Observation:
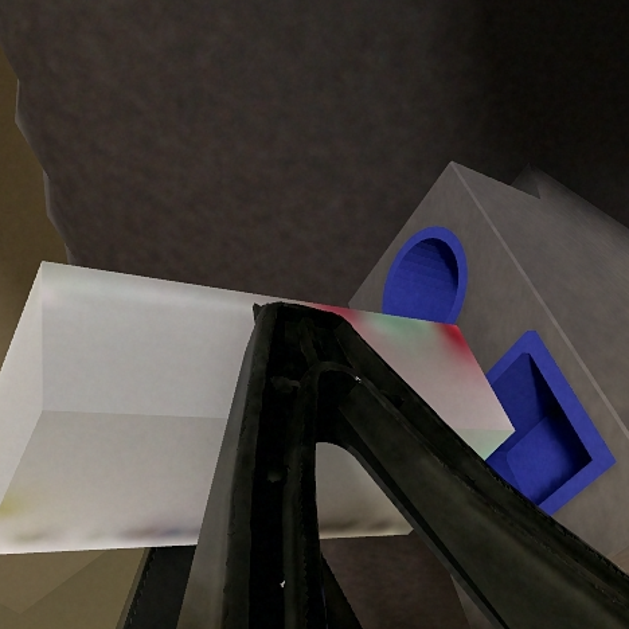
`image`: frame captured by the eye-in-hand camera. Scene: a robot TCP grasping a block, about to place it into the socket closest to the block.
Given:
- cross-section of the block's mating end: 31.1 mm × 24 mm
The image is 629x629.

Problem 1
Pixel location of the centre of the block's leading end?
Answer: (431, 427)
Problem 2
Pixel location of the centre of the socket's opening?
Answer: (501, 453)
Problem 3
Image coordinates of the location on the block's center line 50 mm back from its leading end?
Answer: (153, 399)
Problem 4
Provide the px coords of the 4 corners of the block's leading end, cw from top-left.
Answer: (454, 320), (515, 430), (407, 534), (365, 424)
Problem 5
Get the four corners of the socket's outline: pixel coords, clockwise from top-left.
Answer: (526, 348), (592, 460), (476, 558), (430, 447)
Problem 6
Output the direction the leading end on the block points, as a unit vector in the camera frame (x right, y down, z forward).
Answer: [0.79, 0.18, 0.59]
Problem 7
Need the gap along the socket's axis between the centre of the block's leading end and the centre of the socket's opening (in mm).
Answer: 15.6 mm
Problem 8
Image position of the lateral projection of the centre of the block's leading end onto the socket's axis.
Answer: (438, 446)
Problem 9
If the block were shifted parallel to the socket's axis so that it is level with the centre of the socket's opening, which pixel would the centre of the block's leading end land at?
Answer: (493, 435)
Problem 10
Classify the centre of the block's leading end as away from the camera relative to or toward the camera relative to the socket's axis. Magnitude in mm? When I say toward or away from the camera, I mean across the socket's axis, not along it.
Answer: Away, 2.5 mm
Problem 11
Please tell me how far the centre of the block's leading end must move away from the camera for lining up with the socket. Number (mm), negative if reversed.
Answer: -2.5
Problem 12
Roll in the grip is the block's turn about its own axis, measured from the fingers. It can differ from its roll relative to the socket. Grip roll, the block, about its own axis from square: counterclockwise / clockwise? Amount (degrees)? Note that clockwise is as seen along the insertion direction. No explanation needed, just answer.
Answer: 0°
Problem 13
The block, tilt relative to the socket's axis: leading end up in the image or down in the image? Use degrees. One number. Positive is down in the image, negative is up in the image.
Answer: -1
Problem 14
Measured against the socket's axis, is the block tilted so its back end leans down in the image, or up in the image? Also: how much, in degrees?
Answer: Down, 1°
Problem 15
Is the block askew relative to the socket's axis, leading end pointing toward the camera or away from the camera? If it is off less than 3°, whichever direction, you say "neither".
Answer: neither
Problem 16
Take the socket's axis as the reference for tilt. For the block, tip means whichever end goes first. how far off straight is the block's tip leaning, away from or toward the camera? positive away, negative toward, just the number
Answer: +2°
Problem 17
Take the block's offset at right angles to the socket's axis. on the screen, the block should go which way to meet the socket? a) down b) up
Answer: a
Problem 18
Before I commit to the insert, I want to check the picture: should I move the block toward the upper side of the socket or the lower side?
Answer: Move it toward the lower side in the picture.
